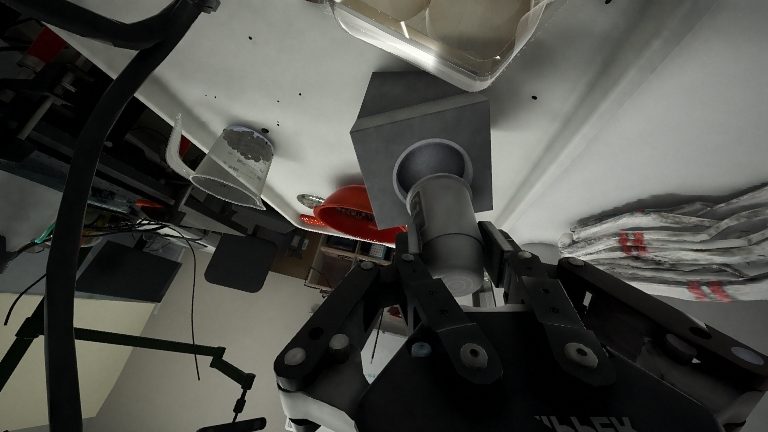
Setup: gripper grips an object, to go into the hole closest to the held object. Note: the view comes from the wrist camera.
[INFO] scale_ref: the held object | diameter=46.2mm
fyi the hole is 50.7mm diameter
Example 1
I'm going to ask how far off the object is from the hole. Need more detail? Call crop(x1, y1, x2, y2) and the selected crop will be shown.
crop(320, 70, 580, 330)
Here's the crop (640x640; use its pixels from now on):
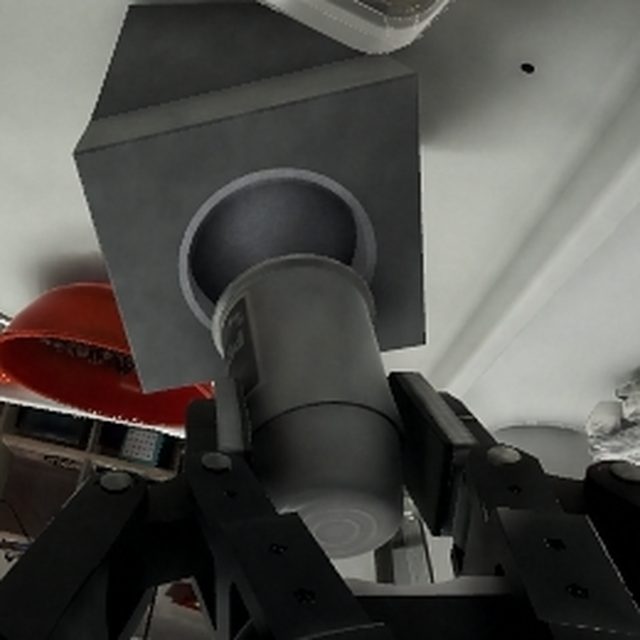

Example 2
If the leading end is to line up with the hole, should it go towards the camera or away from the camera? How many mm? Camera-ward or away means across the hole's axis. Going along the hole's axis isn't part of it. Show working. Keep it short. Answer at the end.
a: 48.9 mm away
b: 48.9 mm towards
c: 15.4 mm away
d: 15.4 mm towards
Leading end at (291, 319), hole at (276, 266)
Gap along the axis ≈ 5.1 mm
Pushed straight in, it lands at (289, 311)
Its miss has a component of 47.4 px away from the camera
Scale that way ≈ 3.08 px/mm
Offset = 47.4 / 3.08 = 15.4 mm
Answer: d

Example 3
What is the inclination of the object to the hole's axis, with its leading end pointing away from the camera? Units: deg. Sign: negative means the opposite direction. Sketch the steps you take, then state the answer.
Leading end at (291, 319)
50 mm back along its center line: (320, 453)
If it were straight, that would be at (320, 424)
The difference has a component of 30.6 px away from the camera
At about 3.4 px/mm, that's 30.6 / 3.4 = 9.0 mm
Its back end leans asin(9.0 / 50) = 10° that way, so its leading end points towards the camera
Answer: -10

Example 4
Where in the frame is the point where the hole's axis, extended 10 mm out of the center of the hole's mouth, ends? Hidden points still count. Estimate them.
(280, 280)

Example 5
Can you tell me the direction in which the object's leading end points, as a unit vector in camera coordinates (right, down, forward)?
[0.01, -0.67, 0.74]

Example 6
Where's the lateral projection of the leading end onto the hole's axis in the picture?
(278, 273)
